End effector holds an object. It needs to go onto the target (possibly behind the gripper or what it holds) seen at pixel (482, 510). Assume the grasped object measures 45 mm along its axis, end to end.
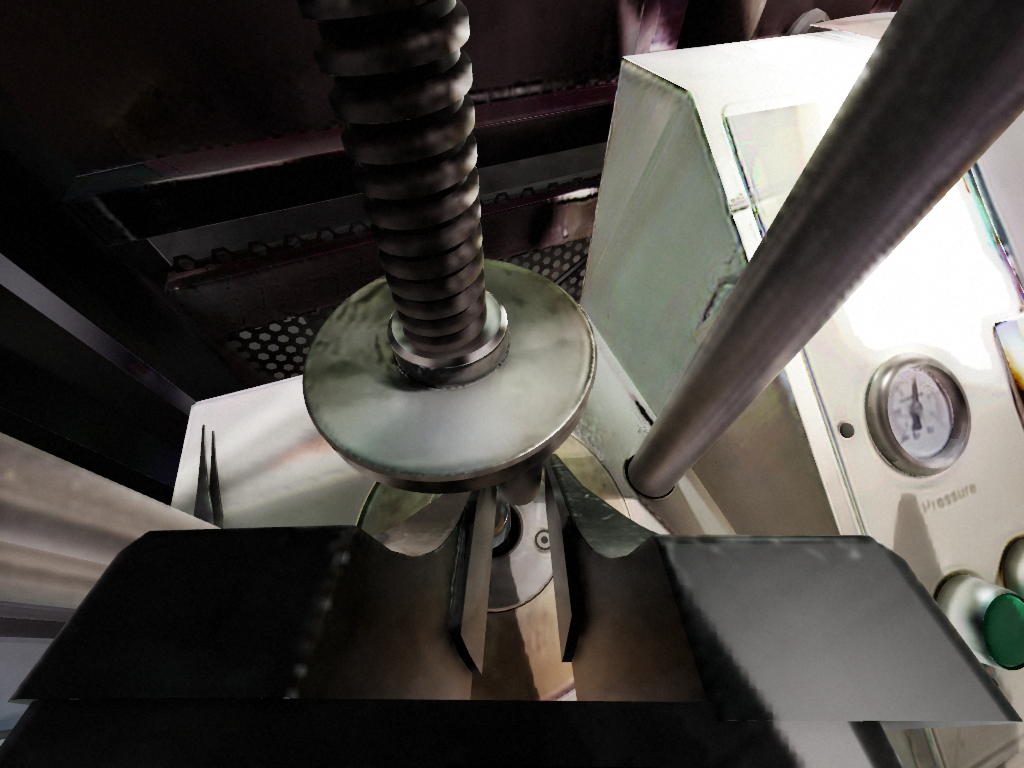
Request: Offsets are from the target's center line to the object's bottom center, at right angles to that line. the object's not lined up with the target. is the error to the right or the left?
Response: to the right
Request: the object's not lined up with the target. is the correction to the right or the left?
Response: to the left
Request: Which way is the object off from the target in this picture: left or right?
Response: right
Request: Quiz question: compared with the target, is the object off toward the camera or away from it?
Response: Away from it
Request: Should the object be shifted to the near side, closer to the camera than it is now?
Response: Yes
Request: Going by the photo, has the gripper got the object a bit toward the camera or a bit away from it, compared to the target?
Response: A bit away from the camera, 5.3 mm.
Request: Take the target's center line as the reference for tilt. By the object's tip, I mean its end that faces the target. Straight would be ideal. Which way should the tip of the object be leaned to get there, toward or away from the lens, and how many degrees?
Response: Toward the lens, 4.9°
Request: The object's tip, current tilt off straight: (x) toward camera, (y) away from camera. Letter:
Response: y
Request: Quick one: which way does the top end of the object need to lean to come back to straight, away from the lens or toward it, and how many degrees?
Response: Away from the lens, 4.9°
